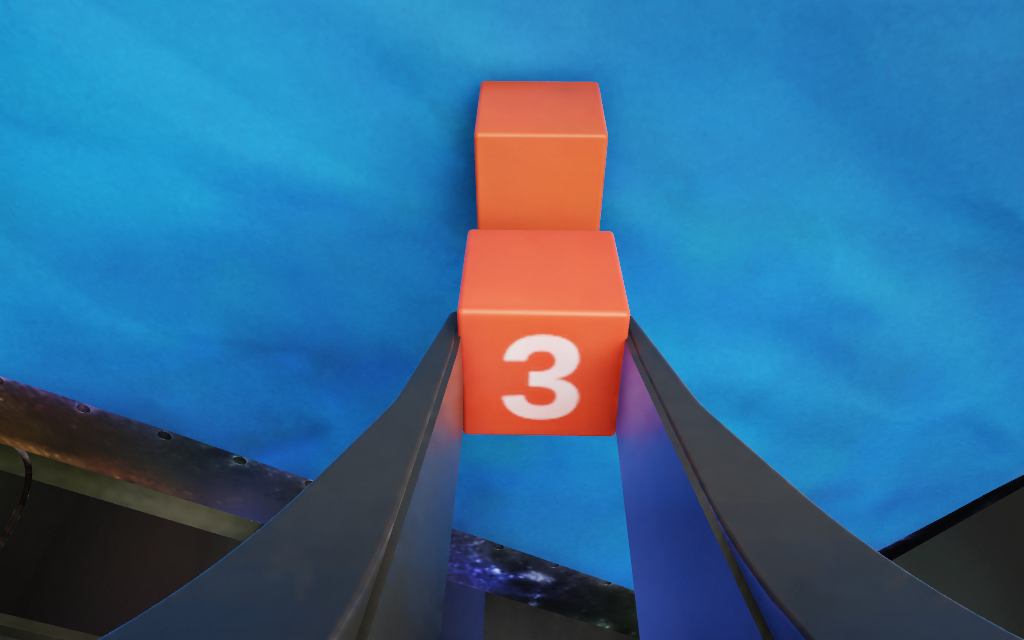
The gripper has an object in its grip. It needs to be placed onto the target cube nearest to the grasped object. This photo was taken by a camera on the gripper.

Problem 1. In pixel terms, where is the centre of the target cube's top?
(539, 193)
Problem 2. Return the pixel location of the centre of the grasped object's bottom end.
(538, 289)
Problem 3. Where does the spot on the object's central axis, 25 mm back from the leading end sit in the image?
(540, 362)
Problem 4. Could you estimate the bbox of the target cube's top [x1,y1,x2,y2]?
[473, 133, 609, 246]
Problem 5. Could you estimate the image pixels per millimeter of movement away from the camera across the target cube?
3.7
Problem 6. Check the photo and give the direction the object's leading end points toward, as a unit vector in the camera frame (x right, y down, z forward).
[0.01, -0.58, 0.81]
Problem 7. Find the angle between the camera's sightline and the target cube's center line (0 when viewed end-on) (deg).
31°
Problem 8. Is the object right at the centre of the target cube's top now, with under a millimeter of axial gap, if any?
No
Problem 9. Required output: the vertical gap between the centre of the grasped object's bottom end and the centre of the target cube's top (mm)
24.5 mm
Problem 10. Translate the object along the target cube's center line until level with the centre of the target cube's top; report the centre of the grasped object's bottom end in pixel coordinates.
(537, 226)
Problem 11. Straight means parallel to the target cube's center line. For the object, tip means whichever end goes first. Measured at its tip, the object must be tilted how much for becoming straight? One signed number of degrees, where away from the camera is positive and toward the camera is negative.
-5°
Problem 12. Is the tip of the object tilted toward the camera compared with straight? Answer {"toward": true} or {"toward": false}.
{"toward": false}
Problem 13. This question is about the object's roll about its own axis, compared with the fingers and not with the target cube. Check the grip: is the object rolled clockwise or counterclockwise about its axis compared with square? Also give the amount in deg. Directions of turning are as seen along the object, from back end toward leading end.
0°
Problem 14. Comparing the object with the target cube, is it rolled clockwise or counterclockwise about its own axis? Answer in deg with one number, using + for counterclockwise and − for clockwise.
0
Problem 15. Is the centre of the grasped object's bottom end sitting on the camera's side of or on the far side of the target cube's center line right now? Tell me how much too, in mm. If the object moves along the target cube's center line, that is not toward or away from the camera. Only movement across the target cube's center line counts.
Far side, 9.2 mm
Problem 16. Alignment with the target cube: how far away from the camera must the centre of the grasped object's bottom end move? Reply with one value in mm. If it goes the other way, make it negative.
-9.2
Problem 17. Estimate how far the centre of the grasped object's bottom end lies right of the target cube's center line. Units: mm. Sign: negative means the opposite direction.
-0.5
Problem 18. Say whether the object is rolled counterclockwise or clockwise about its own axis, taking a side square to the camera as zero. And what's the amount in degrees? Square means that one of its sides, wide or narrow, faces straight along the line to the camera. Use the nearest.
Clockwise, 3°
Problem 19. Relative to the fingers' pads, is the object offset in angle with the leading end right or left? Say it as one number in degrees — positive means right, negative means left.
0
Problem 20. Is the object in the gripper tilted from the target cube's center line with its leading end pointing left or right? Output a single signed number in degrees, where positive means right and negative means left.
0
